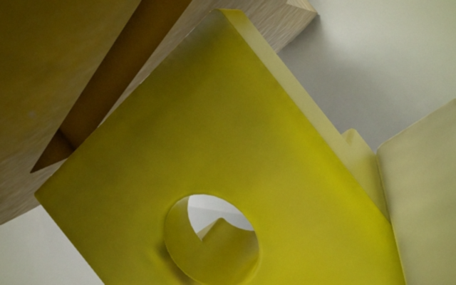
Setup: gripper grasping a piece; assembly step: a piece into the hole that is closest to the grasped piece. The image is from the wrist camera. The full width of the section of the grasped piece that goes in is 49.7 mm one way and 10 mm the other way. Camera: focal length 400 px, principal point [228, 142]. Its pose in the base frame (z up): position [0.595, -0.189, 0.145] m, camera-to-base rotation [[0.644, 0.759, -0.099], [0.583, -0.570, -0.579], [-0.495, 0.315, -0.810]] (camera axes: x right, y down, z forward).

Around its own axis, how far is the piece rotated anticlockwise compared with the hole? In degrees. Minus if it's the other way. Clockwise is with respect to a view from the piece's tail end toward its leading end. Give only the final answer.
-9
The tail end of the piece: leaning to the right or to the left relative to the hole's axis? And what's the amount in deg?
1 degree right
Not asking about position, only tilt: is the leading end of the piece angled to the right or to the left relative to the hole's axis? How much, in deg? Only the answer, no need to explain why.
1 degree left
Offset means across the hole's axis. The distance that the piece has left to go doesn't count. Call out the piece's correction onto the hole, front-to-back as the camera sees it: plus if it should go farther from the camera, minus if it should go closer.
+2.6 mm
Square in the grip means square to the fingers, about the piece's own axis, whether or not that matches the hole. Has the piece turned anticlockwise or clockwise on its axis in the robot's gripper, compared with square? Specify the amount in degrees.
0 degrees
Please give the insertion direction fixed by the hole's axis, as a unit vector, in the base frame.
[-1.00, 0.04, 0.00]
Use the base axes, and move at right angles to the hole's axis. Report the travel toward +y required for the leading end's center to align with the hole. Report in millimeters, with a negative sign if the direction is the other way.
-2.0
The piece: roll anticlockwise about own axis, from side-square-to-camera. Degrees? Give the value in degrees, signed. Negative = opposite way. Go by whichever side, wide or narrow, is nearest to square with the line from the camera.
35
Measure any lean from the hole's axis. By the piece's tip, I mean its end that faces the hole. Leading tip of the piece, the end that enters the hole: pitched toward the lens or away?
Toward the lens
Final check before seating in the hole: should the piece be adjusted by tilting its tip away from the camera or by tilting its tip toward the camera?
It should be adjusted by tilting its tip 4° away from the camera.
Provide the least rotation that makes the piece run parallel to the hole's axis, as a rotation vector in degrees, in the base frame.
[0, -4, 2]
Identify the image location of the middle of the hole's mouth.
[106, 89]
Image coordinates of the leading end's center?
[125, 110]
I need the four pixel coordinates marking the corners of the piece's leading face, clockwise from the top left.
[215, 4], [240, 6], [69, 176], [31, 195]
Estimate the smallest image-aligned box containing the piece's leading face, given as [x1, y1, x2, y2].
[31, 4, 240, 195]
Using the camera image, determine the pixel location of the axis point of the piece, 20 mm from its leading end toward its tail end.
[199, 203]
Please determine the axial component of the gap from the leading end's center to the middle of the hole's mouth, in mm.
5.8
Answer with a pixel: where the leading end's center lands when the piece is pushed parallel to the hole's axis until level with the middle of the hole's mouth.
[104, 83]
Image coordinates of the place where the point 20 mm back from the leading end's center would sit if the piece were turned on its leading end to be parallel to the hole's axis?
[198, 204]
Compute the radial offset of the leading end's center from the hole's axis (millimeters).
2.6
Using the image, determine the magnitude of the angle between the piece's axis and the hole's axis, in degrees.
4
